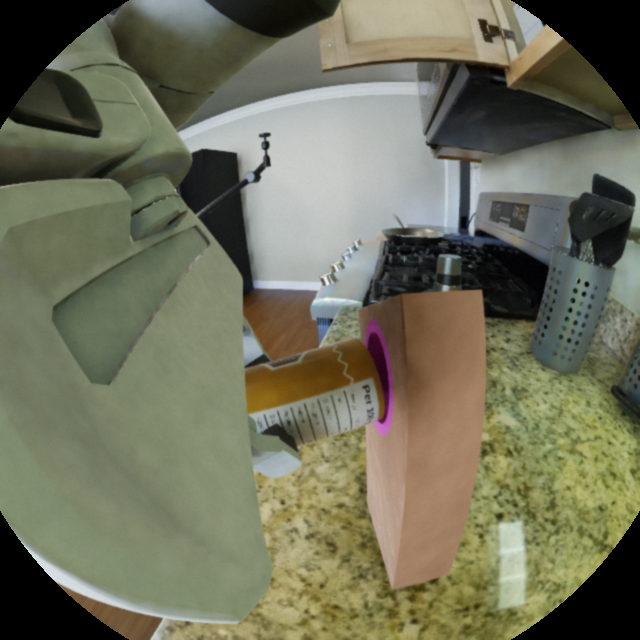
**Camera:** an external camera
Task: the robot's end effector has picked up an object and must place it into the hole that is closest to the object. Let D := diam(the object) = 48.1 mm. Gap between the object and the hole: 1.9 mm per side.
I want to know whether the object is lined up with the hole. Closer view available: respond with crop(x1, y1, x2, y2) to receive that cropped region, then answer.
crop(200, 240, 420, 460)
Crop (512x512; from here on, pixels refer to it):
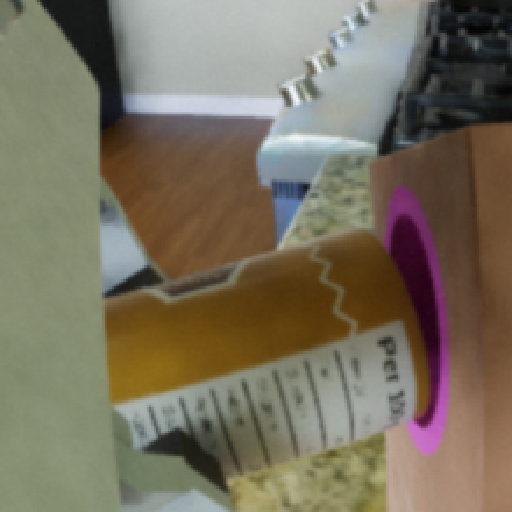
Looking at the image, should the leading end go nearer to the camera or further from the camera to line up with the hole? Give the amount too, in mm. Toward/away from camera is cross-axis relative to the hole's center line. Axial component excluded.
Hard to tell from this view: somewhere between 3 mm nearer and 8 mm further. I'd look again from closer, or from another side.
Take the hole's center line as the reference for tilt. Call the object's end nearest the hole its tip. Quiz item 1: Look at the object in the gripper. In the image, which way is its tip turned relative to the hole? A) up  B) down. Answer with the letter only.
A
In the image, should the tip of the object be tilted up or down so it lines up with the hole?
down
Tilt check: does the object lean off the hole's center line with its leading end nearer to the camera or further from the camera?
Further
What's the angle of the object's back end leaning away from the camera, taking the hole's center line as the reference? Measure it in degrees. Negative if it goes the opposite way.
-6.0
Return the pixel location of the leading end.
(386, 322)
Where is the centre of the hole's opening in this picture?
(410, 320)
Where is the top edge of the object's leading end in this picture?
(356, 227)
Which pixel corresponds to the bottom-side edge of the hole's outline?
(419, 427)
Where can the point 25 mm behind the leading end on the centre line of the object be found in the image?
(287, 355)
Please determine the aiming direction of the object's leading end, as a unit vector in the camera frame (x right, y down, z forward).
[0.95, -0.26, 0.16]
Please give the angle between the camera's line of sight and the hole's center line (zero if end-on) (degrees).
77.8
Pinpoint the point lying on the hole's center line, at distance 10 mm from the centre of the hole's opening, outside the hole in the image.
(369, 325)
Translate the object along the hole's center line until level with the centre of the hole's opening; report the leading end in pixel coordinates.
(410, 319)
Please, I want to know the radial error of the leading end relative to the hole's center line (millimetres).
1
